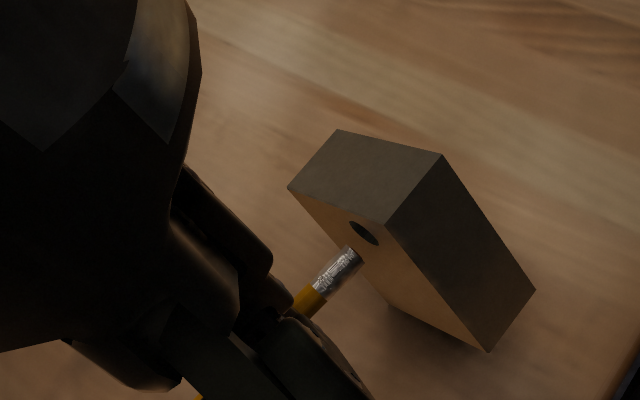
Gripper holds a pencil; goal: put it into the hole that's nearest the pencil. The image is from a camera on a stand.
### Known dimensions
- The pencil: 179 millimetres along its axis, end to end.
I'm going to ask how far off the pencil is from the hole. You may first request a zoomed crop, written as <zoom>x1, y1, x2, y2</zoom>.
<zoom>270, 190, 430, 350</zoom>
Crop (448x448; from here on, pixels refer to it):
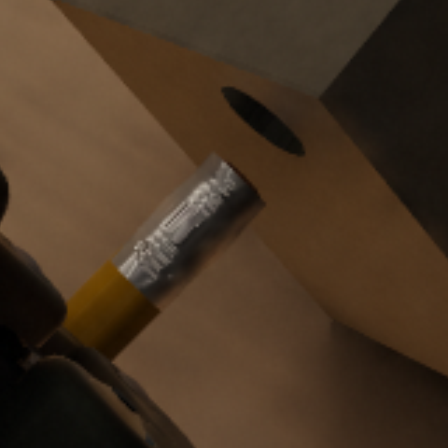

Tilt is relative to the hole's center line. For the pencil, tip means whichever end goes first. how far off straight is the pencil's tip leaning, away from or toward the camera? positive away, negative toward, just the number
-12°

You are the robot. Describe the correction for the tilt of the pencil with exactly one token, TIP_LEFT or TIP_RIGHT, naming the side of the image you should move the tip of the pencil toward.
TIP_LEFT

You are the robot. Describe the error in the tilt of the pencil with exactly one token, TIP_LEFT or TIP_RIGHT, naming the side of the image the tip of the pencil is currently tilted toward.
TIP_RIGHT

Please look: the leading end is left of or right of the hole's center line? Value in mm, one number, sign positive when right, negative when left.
1.9

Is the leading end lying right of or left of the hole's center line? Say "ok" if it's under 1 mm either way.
right

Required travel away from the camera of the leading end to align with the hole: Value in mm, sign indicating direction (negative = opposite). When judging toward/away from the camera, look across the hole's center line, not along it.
-3.3

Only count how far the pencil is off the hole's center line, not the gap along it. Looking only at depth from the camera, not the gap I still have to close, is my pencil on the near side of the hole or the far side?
It's on the far side.

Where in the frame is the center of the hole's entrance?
(262, 121)

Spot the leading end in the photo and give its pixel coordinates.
(243, 174)

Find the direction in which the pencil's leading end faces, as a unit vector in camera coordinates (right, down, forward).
[0.70, -0.71, 0.03]

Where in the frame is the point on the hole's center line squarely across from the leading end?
(233, 157)

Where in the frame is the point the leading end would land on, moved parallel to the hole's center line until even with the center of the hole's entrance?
(272, 139)

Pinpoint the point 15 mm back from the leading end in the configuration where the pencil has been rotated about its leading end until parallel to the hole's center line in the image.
(150, 287)
